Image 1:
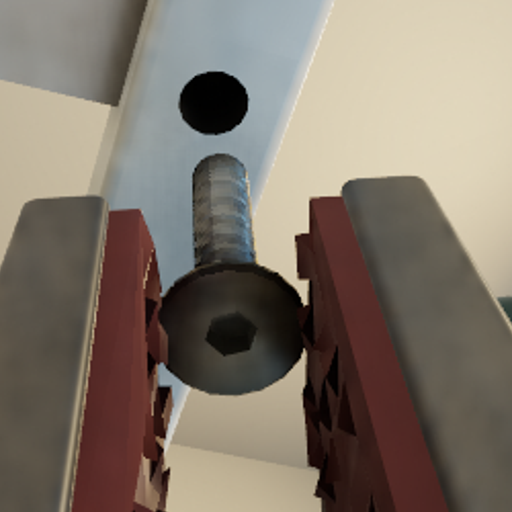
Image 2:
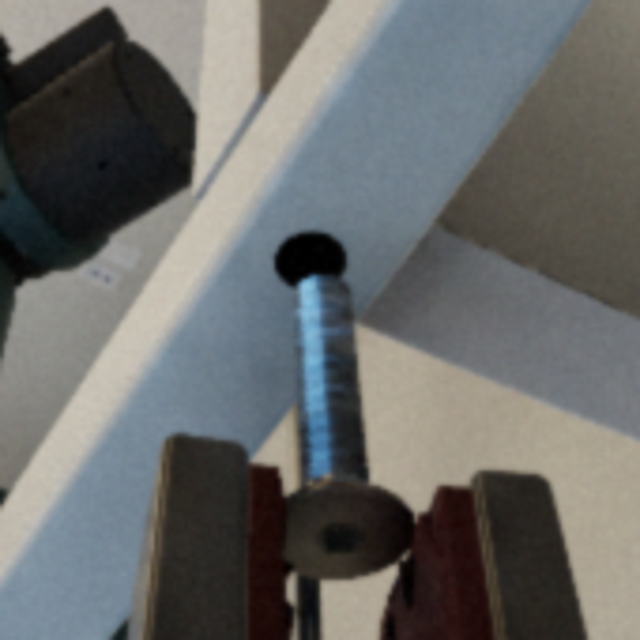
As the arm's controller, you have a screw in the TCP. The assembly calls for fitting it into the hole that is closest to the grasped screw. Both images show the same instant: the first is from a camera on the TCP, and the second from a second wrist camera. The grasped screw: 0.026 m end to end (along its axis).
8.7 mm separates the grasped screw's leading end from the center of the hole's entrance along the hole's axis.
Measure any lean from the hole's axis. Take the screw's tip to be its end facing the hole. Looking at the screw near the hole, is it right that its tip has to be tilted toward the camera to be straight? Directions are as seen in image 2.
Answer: No
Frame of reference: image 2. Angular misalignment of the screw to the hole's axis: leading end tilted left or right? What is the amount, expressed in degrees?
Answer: 0.7 degrees right
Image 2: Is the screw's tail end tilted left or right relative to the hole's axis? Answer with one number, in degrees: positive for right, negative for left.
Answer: -0.7
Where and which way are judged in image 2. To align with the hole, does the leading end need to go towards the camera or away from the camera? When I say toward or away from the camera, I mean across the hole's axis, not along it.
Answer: away
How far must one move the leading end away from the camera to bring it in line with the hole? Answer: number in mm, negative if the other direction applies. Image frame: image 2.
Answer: +2.6
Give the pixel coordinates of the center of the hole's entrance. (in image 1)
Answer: (213, 103)
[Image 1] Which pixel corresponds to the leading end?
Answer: (219, 176)
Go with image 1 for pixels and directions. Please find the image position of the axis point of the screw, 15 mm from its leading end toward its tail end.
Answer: (225, 257)
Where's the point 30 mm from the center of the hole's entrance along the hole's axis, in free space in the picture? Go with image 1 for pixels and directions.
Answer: (233, 295)
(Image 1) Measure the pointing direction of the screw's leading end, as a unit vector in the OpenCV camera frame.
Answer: [-0.03, -0.48, 0.88]
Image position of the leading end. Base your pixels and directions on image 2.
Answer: (321, 292)
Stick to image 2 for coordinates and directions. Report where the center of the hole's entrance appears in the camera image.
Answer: (310, 261)
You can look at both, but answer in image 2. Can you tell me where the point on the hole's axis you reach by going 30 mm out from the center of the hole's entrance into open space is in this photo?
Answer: (329, 495)
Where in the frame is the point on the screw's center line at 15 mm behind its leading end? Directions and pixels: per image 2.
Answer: (331, 424)
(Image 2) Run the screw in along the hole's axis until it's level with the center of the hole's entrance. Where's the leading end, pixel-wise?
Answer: (316, 235)
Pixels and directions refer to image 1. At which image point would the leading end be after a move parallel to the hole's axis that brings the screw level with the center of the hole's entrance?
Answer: (215, 129)
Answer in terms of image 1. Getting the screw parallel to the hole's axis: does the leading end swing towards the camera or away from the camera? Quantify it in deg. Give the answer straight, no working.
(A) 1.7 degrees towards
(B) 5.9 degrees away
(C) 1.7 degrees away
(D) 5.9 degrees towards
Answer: D
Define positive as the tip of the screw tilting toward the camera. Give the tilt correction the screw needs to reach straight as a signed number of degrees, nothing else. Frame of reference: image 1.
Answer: 5.9
